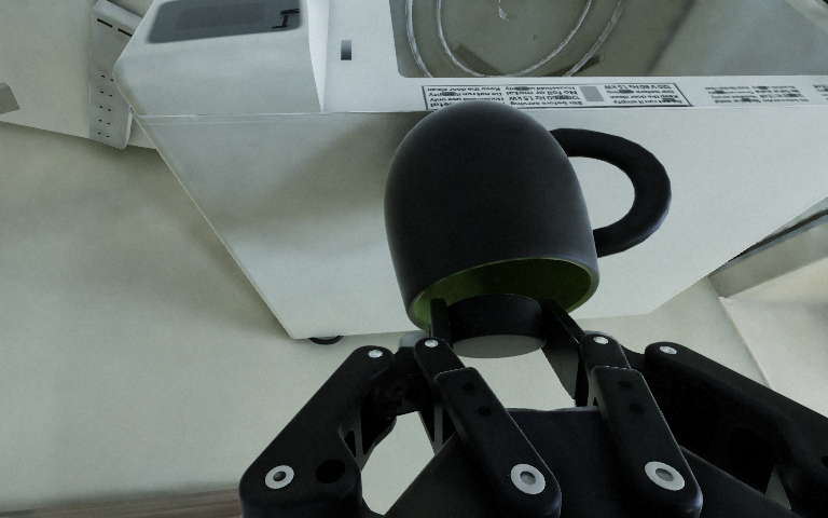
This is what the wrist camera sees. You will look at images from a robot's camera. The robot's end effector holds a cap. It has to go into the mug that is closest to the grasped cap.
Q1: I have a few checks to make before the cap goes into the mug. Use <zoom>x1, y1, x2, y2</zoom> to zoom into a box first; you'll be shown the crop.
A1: <zoom>310, 110, 680, 480</zoom>
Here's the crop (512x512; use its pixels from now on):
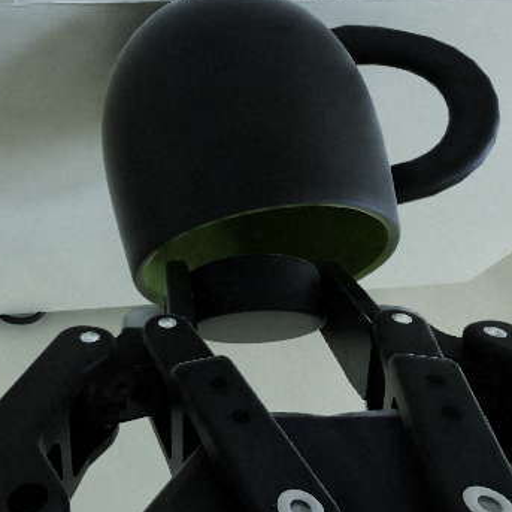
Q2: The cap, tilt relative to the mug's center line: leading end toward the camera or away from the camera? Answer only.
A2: toward
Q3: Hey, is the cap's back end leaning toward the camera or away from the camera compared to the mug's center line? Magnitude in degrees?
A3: away, 2 degrees
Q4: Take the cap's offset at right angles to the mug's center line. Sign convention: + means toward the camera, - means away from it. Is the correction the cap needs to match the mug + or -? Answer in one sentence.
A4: The correction is -.
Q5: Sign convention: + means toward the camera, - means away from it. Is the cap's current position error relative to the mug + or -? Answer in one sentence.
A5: The error is +.
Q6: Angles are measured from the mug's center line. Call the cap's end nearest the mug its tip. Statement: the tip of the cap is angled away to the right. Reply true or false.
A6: true
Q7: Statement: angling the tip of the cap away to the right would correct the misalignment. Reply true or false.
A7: false
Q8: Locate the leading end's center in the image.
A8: (249,277)
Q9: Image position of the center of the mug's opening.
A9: (262,269)
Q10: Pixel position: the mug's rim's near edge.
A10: (251,213)
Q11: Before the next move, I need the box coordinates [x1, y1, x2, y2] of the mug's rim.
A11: [142, 207, 389, 311]
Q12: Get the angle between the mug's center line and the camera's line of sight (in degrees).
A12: 68 degrees
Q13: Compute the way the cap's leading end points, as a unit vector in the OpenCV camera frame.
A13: [0.00, -0.88, 0.47]
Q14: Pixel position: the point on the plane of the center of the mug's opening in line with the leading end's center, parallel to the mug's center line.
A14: (246,263)
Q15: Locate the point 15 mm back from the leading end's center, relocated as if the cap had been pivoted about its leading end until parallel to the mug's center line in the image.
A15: (259,321)
